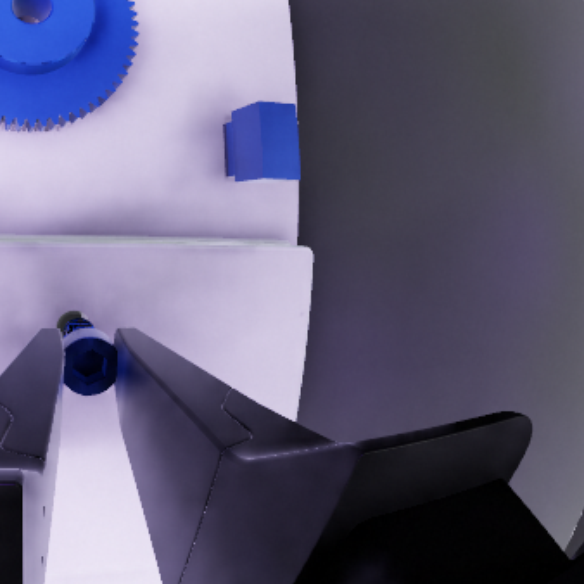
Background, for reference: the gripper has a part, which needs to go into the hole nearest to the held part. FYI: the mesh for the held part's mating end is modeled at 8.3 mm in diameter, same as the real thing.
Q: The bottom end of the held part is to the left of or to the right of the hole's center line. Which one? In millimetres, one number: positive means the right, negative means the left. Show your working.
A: Leading end at (78, 332), hole at (73, 327)
Gap along the axis ≈ 5.8 mm
Pushed straight in, it lands at (75, 328)
Its miss has a component of 1.5 px to the right
Scale that way ≈ 3.69 px/mm
Offset = 1.5 / 3.69 = 0.4 mm
So: 0.4
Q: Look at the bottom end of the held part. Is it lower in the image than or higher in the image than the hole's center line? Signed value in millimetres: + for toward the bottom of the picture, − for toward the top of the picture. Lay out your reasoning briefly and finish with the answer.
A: Leading end at (78, 332), hole at (73, 327)
Gap along the axis ≈ 5.8 mm
Pushed straight in, it lands at (75, 328)
Its miss has a component of 0.6 px toward the bottom of the picture
Scale that way ≈ 3.65 px/mm
Offset = 0.6 / 3.65 = 0.2 mm
So: 0.2
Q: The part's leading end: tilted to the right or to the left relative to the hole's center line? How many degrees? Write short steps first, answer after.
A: Leading end at (78, 332)
20 mm back along its center line: (84, 355)
If it were straight, that would be at (94, 352)
The difference has a component of 9.1 px to the left
At about 4.48 px/mm, that's 9.1 / 4.48 = 2.0 mm
Its rear end leans asin(2.0 / 20) = 6° that way, so its leading end points to the right
So: 6° right
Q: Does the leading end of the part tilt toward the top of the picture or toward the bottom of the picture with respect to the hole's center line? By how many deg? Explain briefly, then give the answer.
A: Leading end at (78, 332)
20 mm back along its center line: (84, 355)
If it were straight, that would be at (94, 352)
The difference has a component of 2.6 px toward the bottom of the picture
At about 4.39 px/mm, that's 2.6 / 4.39 = 0.6 mm
Its rear end leans asin(0.6 / 20) = 2° that way, so its leading end points toward the top of the picture
So: 2° up
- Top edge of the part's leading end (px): (79, 317)
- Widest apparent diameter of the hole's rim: 34 px
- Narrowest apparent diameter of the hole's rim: 32 px
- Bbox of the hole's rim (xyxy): [56, 310, 90, 343]
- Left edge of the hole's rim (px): (56, 327)
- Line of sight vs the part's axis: 15°
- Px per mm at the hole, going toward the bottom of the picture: 3.7
